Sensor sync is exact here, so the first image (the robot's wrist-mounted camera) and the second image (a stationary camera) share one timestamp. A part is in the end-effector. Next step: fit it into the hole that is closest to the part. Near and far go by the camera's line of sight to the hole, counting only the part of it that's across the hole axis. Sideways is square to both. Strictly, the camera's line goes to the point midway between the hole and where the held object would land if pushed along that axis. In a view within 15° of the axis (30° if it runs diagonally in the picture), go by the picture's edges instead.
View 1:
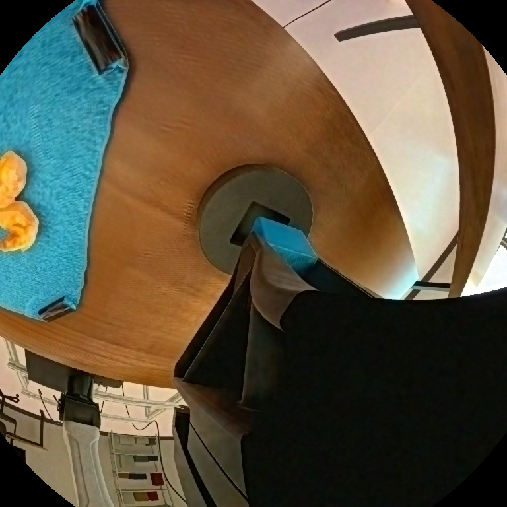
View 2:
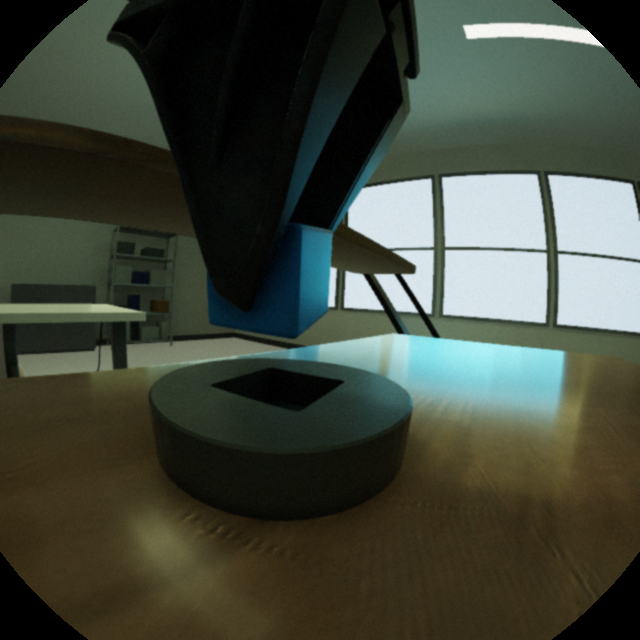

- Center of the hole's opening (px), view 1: (261, 230)
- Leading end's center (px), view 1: (271, 242)
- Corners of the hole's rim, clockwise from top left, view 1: (252, 200), (291, 219), (268, 255), (228, 242)
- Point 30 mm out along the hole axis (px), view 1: (278, 254)
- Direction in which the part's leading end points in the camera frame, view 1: [-0.10, -0.57, 0.82]
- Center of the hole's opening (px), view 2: (281, 384)
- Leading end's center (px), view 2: (272, 318)
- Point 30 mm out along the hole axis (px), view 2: (284, 293)
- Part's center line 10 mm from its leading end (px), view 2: (272, 287)
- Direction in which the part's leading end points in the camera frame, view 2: [-0.05, 0.96, 0.28]
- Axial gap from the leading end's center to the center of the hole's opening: 21.7 mm
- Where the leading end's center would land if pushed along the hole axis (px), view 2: (270, 385)
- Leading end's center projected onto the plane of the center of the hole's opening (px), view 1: (258, 226)
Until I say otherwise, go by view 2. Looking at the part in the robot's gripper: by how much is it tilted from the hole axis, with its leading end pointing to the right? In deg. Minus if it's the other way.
2
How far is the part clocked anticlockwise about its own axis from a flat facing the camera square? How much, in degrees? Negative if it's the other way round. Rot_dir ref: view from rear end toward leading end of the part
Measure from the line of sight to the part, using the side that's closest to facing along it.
-27
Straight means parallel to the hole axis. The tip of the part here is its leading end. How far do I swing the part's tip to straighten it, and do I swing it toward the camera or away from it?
13°, toward the camera
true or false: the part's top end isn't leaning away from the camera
true
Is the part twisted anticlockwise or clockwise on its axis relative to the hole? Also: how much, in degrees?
8° anticlockwise
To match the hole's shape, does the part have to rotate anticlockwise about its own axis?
No
